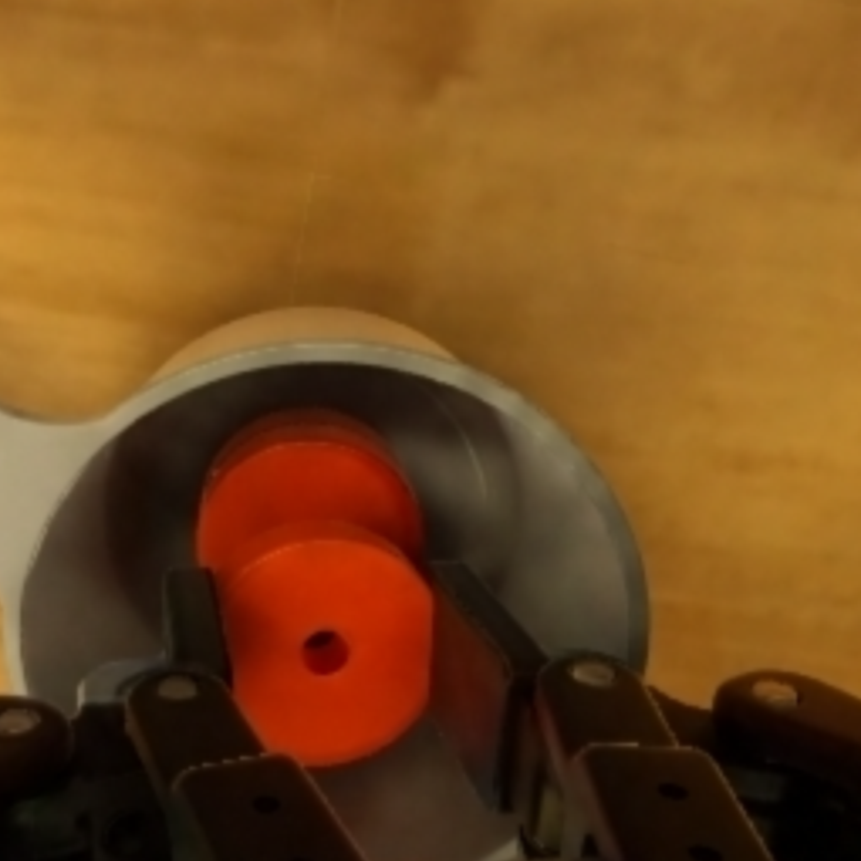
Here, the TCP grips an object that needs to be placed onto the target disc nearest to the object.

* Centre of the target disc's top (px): x=309, y=548
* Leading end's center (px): x=311, y=630
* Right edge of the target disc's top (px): x=425, y=541
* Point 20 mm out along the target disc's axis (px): x=312, y=600
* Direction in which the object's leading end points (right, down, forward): [-0.05, -0.30, 0.95]
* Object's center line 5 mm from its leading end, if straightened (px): x=312, y=645
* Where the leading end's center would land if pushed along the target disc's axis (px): x=309, y=598
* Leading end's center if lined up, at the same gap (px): x=311, y=577

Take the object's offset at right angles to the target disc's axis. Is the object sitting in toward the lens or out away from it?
out

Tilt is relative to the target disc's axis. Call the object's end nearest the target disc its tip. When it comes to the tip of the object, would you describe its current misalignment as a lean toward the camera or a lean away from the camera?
Away

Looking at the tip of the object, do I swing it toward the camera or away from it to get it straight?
Toward

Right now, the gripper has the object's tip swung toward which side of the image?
Left
